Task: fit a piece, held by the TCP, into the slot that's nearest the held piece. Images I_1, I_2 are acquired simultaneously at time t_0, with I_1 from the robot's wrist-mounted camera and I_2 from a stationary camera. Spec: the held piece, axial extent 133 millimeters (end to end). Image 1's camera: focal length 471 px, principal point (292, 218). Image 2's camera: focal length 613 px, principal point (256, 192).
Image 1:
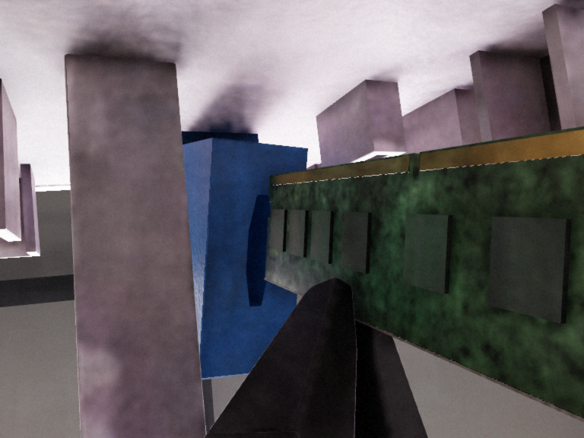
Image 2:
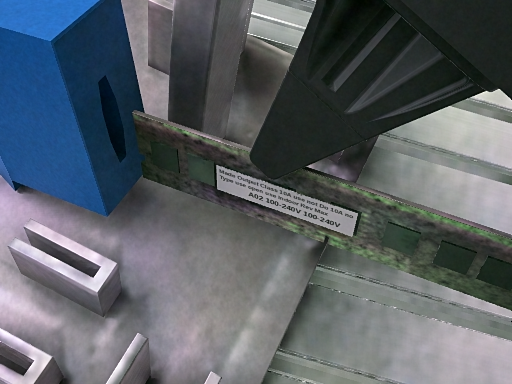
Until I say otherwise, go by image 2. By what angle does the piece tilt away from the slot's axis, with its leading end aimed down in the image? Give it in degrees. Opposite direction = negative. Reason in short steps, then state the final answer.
Leading end at (139, 145)
50 mm back along its center line: (272, 191)
If it were straight, that would be at (270, 189)
The difference has a component of 2.0 px down in the image
At about 3.09 px/mm, that's 2.0 / 3.09 = 0.6 mm
Its back end leans asin(0.6 / 50) = 1° that way, so its leading end points up in the image
Answer: -1
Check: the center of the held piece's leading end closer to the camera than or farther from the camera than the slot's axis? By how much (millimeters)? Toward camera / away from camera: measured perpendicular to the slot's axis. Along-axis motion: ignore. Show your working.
Image 2: leading end at (139, 145), slot at (113, 121)
Image 1: leading end at (268, 227), slot at (258, 251)
Let g be the gap along the axis, d the offset away from image 2's camera, and s the offset downward in image 2
s ≈ 5.1 mm
In image 2 it looks 10.6 mm out along the axis: 0.84 g + 0.54 d - 0.01 s = 10.6
In image 1 it looks -0.1 mm out along the axis: 0.39 g - 0.82 d + 0.43 s = -0.1
Solving: g = 8.3 mm, d = 6.8 mm
Answer: farther, 6.8 mm
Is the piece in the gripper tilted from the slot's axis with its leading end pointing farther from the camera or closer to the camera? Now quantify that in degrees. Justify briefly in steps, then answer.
If it were straight, the piece would be seen about 60° from end-on
It's seen about 64° from end-on
Its back end leans 64 - 60 = 4° farther from the camera, so its leading end points closer to the camera
Answer: closer, 4°
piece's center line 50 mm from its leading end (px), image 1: (352, 239)
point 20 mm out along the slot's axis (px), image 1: (283, 262)
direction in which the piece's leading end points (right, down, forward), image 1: [-0.39, -0.03, 0.92]
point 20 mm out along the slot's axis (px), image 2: (163, 137)
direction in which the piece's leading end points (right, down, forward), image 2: [-0.92, -0.32, 0.24]
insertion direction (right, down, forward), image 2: [-0.90, -0.30, 0.31]
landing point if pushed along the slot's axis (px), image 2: (119, 138)
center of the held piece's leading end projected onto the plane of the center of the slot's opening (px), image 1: (259, 224)
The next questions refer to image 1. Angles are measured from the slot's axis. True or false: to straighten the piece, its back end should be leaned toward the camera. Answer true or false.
false
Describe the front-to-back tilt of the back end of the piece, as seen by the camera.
Leaning toward the camera
